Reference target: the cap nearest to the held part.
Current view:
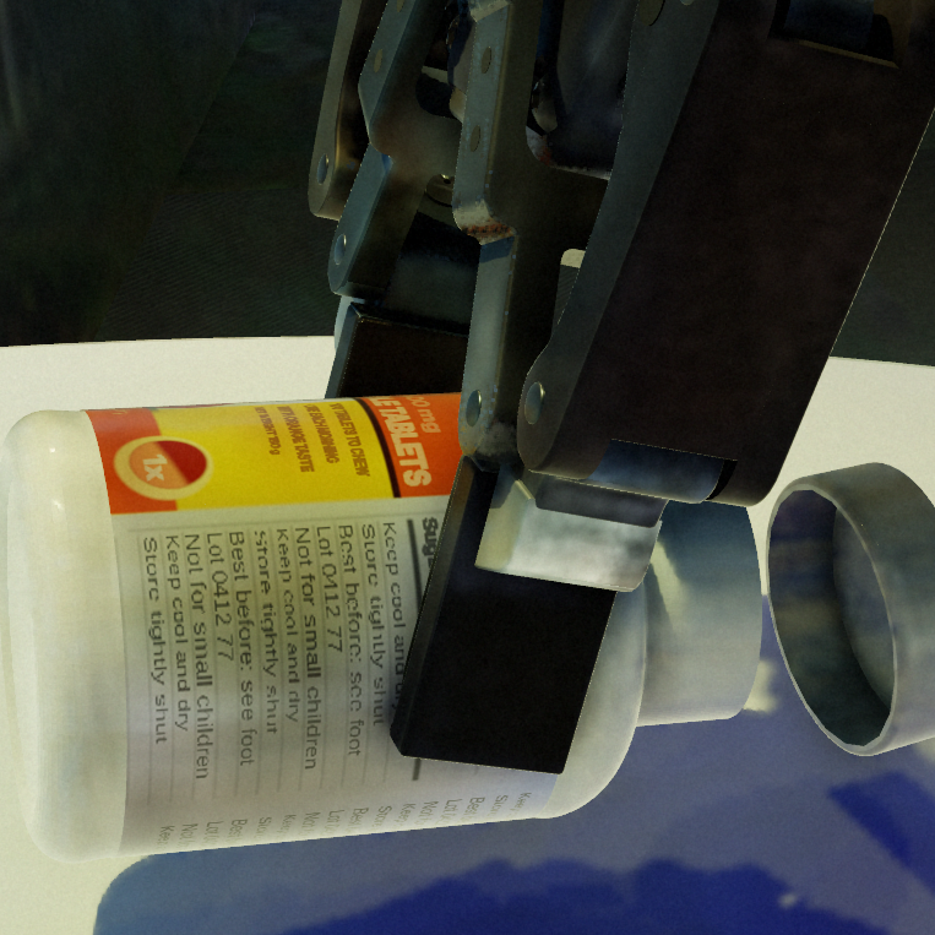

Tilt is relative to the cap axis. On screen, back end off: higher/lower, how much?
Higher, 9.3°
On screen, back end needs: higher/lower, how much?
Lower, 9.3°
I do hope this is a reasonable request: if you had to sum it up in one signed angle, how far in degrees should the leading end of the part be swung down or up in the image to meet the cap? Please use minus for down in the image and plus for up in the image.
+9.3°
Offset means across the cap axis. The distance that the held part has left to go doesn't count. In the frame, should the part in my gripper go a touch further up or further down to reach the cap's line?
down
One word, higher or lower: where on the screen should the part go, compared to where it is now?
lower
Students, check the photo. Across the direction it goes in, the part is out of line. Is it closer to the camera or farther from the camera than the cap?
Closer
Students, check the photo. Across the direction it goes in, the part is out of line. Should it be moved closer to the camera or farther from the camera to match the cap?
Farther
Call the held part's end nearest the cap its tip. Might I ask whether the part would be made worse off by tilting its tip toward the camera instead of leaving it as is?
Yes
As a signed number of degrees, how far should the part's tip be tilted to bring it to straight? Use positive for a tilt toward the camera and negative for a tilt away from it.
-2.3°
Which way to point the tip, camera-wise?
Away from the camera.
